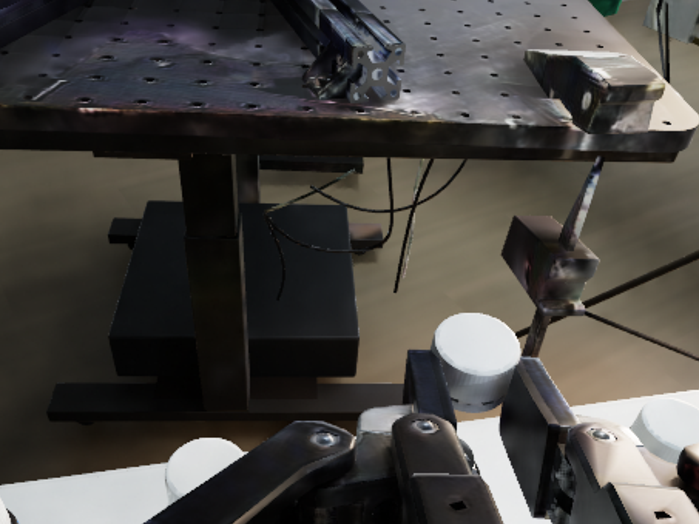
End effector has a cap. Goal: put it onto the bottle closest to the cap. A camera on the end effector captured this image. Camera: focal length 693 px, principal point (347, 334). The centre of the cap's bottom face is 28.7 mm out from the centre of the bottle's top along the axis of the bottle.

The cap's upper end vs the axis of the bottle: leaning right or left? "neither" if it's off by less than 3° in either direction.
neither
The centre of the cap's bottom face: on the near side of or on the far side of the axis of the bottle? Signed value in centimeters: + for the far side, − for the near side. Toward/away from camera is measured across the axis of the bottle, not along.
+0.2
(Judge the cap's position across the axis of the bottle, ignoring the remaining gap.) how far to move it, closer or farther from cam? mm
closer, 2 mm
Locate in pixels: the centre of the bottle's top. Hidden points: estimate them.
(445, 455)
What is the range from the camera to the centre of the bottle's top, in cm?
19.7 cm
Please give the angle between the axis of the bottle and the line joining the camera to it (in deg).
39
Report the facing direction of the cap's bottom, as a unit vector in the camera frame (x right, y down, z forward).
[-0.05, 0.68, 0.73]
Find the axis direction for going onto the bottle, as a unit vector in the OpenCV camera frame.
[-0.06, 0.73, 0.68]
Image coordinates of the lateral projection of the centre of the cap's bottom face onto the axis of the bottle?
(463, 385)
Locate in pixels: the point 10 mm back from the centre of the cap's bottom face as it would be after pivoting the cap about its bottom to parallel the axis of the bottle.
(474, 350)
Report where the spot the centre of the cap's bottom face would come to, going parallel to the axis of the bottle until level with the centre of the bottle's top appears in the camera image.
(448, 449)
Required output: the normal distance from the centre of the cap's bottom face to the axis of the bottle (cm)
0.2
